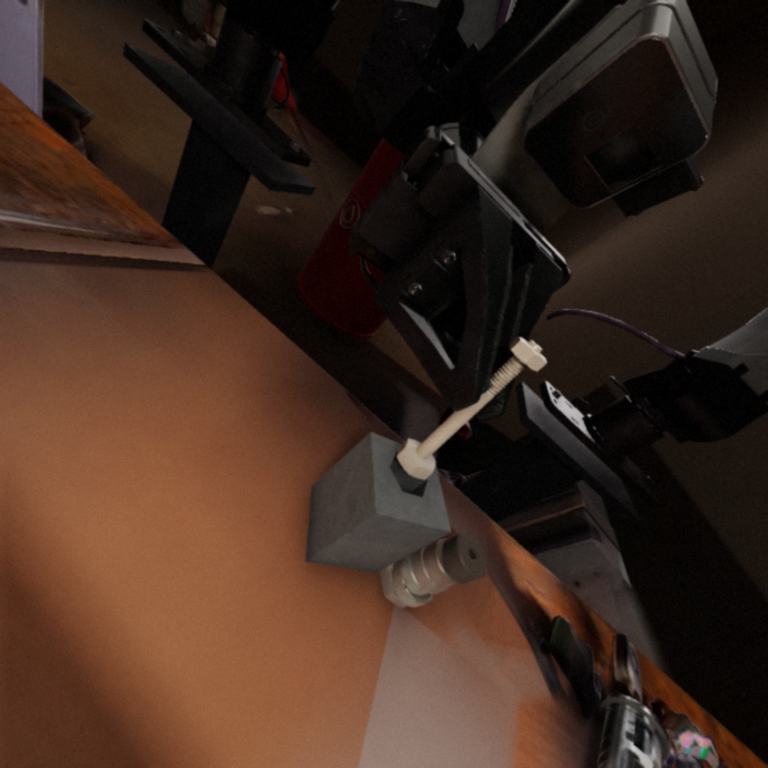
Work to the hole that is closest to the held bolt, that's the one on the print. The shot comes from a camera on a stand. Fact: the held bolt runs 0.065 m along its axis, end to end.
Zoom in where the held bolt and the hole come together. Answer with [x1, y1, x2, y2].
[340, 330, 550, 540]
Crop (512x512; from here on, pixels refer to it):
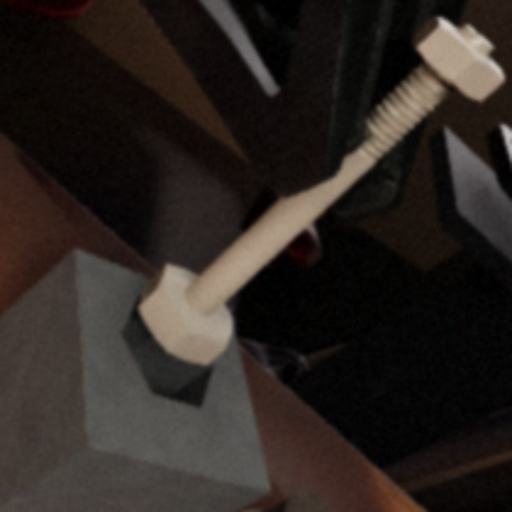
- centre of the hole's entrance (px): [168, 350]
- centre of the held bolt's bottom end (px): [174, 324]
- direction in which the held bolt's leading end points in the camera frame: [-0.59, 0.69, 0.42]
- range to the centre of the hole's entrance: 14.1 cm
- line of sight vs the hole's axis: 52°
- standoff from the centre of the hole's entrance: 3.7 mm
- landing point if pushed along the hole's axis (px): [160, 335]
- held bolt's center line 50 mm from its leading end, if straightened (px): [412, 146]
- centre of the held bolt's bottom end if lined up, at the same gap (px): [183, 340]

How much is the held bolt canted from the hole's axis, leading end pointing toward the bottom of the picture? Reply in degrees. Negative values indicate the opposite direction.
5

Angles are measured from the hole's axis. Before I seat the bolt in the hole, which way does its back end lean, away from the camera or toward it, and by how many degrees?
Away from the camera, by 5 degrees.
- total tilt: 7°
